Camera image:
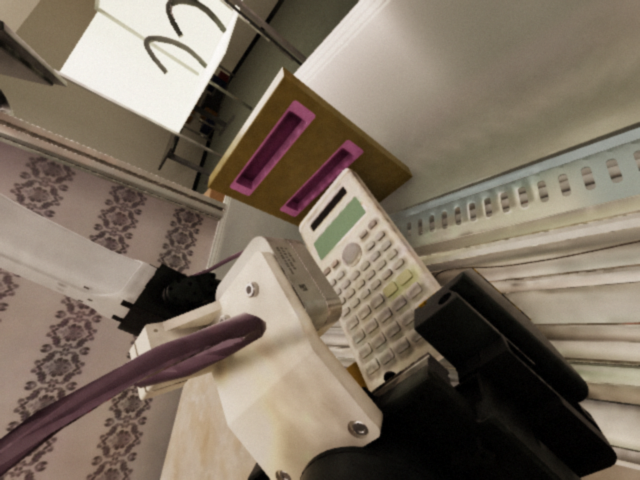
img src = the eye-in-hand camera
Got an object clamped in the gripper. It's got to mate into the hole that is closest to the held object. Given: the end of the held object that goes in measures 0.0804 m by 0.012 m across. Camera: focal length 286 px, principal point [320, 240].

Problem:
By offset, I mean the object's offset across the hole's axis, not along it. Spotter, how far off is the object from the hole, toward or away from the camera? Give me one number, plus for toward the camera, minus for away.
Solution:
-13.9 mm

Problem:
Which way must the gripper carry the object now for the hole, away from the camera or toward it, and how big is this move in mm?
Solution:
Toward the camera, 13.9 mm.

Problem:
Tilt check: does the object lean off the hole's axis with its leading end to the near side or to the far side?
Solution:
Far side

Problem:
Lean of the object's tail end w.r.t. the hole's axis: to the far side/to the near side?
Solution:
Near side

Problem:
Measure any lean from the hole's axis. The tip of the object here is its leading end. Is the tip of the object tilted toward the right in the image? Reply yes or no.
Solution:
no

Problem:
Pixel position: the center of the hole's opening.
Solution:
[318, 183]

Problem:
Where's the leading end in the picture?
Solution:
[324, 199]

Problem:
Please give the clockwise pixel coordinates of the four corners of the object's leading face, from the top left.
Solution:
[344, 167], [353, 172], [307, 227], [298, 224]

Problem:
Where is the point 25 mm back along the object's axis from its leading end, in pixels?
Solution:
[333, 215]

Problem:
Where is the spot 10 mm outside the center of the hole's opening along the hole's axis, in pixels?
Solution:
[319, 190]

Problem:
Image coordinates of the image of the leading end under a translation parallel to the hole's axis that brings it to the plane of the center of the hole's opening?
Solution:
[323, 192]

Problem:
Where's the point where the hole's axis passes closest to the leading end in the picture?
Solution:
[319, 190]

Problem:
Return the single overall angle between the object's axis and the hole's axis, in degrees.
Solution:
13
